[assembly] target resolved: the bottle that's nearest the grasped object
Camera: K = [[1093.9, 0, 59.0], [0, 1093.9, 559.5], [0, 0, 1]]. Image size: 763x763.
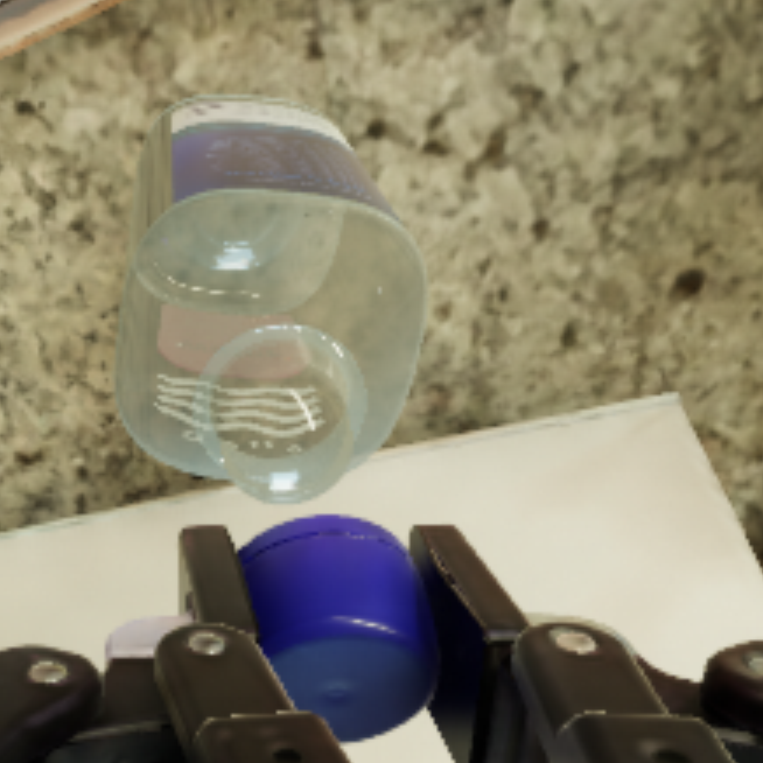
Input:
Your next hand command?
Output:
Tilt the grasped object's rear end 14° toward the viewer, pivoting on its leading end. Move the grasped object 0.4 cm toward the viewer. Then slide it straight on.
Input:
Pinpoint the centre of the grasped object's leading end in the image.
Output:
(315, 578)
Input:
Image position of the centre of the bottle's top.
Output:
(287, 449)
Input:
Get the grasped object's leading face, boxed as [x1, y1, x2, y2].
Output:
[220, 510, 411, 638]
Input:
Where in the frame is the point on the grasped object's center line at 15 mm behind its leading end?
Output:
(329, 655)
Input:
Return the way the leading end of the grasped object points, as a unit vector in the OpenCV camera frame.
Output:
[0.02, -0.72, 0.69]
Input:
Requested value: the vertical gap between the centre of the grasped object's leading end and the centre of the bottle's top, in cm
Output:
3.7 cm
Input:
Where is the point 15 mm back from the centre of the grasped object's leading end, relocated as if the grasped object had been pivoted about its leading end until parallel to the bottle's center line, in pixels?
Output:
(327, 636)
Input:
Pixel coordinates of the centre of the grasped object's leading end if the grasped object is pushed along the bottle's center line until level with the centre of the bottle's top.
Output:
(291, 467)
